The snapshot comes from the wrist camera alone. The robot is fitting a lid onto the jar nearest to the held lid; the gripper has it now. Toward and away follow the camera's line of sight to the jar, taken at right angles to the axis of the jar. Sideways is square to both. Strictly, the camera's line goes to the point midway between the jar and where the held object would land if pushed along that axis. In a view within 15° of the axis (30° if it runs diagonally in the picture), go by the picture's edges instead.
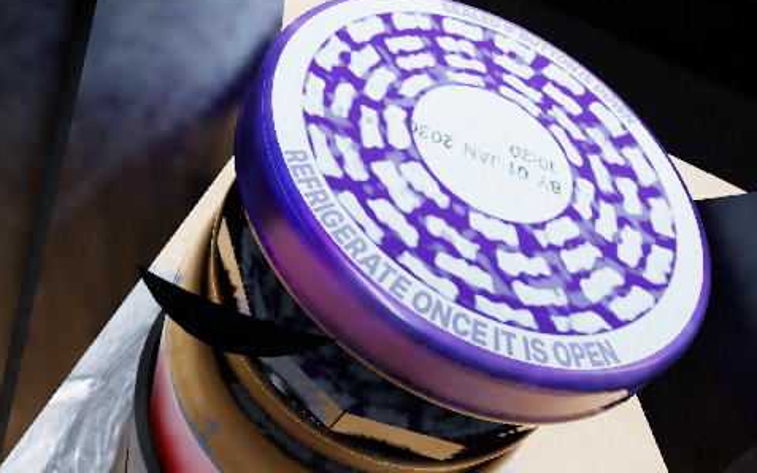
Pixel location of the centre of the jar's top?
(426, 231)
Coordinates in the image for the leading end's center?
(465, 185)
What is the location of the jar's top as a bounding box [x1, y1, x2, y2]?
[227, 87, 607, 441]
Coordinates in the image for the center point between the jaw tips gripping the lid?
(433, 161)
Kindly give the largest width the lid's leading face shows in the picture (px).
493
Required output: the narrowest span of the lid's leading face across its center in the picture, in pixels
328
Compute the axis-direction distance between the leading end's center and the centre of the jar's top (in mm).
9.2
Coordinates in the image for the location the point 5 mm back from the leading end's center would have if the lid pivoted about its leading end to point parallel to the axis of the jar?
(480, 164)
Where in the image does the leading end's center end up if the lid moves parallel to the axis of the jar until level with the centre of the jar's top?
(440, 219)
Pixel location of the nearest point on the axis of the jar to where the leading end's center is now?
(451, 197)
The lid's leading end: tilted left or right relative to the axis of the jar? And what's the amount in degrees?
1° left
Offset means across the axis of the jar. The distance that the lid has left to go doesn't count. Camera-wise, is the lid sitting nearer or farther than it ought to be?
farther
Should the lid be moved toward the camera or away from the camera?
toward the camera
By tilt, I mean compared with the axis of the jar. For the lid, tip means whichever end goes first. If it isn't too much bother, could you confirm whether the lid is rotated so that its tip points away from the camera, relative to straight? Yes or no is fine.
No
